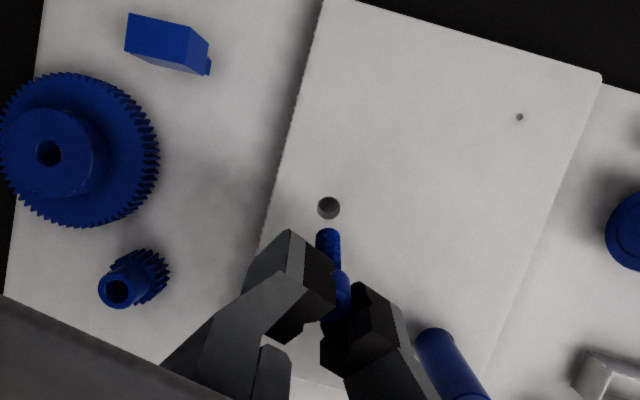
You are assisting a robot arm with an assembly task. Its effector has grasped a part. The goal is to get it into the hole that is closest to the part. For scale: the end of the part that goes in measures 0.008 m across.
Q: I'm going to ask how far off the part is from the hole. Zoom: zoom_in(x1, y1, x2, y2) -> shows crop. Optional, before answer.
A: zoom_in(280, 170, 380, 270)
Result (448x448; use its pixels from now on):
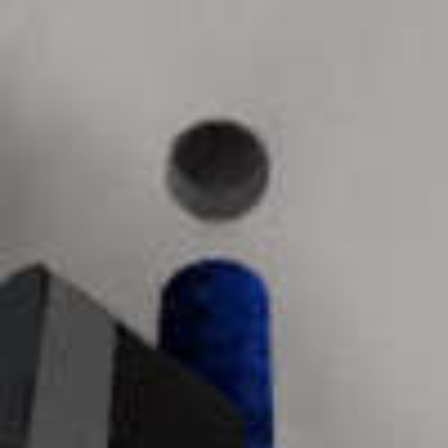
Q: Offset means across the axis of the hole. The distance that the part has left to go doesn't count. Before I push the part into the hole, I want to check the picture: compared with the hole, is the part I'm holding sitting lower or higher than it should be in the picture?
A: lower
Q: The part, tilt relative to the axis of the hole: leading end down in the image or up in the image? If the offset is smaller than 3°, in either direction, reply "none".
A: up
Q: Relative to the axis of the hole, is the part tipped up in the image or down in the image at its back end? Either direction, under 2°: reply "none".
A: down
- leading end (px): [214, 300]
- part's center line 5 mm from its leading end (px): [214, 344]
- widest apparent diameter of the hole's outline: 103 px
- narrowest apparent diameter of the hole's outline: 100 px
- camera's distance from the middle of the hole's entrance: 12.4 cm
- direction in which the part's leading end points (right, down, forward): [0.03, -0.52, 0.85]
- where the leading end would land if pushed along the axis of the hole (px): [216, 238]
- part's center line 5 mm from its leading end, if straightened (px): [214, 319]
